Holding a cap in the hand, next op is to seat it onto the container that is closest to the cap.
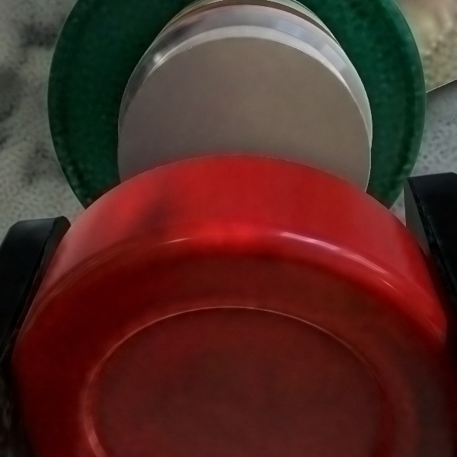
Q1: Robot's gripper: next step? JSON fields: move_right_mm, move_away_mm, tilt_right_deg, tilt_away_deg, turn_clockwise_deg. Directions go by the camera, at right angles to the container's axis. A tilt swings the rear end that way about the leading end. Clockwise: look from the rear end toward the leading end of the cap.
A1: {"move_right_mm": -0.1, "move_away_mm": -7.4, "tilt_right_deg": 0, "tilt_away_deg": -12, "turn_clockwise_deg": 0}

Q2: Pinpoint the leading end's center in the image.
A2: (238, 324)

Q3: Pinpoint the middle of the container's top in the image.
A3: (242, 161)

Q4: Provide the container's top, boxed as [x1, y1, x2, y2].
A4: [116, 36, 371, 277]

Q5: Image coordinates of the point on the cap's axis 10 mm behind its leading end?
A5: (236, 398)

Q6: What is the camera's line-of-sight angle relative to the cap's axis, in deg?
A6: 43

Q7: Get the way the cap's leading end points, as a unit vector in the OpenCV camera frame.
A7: [0.07, -0.40, 0.91]

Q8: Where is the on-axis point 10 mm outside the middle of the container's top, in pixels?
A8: (241, 184)

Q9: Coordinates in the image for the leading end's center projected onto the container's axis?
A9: (239, 262)

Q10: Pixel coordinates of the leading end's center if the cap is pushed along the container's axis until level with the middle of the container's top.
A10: (242, 206)
